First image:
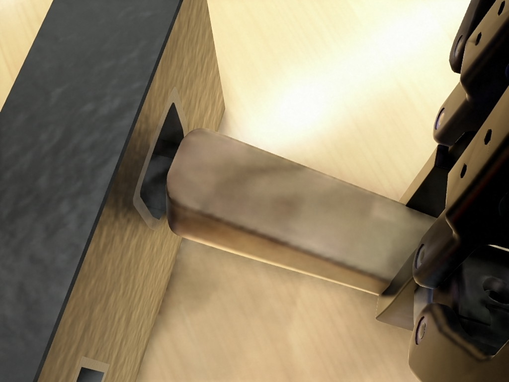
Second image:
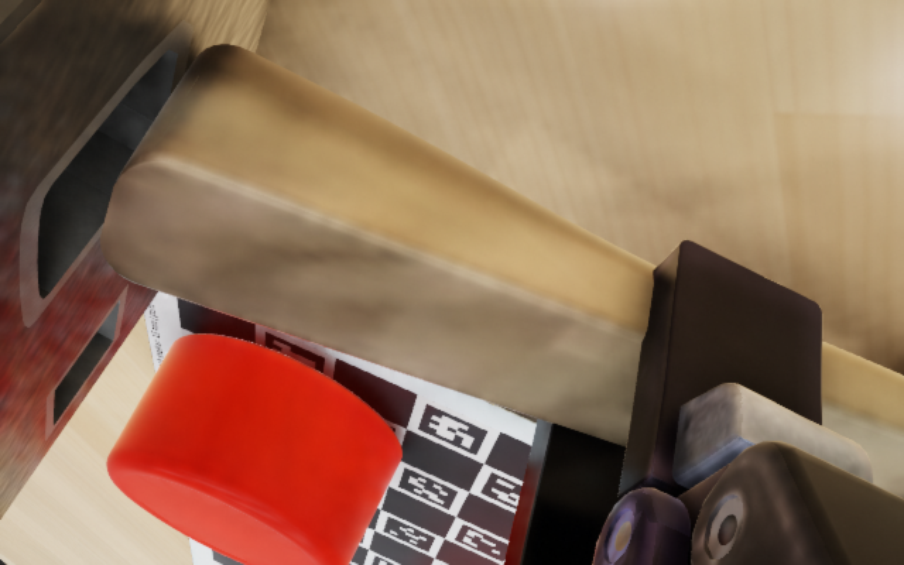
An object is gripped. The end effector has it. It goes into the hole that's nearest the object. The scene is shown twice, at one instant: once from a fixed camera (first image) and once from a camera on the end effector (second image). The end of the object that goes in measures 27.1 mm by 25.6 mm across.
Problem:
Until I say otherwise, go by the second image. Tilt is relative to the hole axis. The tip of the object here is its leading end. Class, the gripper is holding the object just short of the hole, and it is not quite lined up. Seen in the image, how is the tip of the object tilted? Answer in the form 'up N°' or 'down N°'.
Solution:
down 3°

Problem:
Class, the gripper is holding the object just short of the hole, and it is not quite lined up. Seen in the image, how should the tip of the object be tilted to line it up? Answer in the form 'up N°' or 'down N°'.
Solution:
up 3°

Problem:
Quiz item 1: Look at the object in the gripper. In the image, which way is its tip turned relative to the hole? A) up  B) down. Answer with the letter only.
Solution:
B

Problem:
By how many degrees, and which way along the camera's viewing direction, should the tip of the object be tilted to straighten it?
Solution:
3° away from the camera

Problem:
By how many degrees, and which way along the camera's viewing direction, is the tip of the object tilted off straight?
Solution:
3° toward the camera

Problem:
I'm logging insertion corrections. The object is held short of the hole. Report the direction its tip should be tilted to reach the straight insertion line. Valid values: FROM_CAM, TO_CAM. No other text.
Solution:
FROM_CAM

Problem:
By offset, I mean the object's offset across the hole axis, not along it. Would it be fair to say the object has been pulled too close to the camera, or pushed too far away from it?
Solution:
pushed

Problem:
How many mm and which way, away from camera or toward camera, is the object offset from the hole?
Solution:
4.5 mm away from the camera.

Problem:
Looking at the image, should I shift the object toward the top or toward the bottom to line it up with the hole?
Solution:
Shift it toward the bottom of the image.

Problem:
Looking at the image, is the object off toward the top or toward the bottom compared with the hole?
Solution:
It's off toward the top of the image.
